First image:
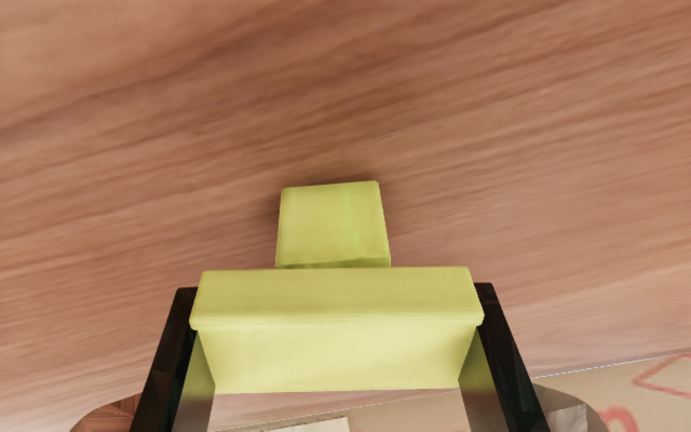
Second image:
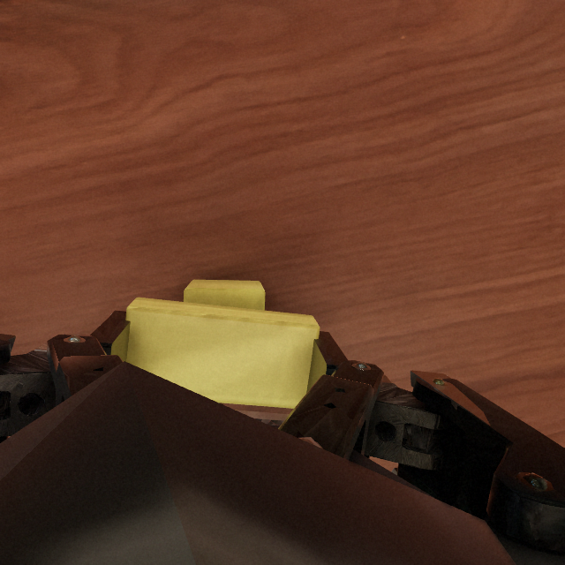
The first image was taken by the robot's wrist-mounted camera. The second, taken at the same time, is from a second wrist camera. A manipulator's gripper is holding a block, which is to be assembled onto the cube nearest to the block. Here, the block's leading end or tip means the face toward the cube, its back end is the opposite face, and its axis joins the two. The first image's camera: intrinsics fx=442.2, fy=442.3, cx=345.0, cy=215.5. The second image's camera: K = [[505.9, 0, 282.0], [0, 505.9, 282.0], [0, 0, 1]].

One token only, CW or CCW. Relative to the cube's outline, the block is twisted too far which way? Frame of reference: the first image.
CW

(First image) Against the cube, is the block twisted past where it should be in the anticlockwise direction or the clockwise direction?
clockwise

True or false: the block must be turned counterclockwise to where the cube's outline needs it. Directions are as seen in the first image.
True

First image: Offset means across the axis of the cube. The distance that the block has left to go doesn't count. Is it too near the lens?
Yes

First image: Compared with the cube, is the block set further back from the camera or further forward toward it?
Further forward

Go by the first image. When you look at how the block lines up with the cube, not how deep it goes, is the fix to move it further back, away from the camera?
Yes

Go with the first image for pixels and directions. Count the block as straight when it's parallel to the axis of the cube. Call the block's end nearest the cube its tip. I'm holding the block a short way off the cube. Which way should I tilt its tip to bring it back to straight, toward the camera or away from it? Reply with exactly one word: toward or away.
toward
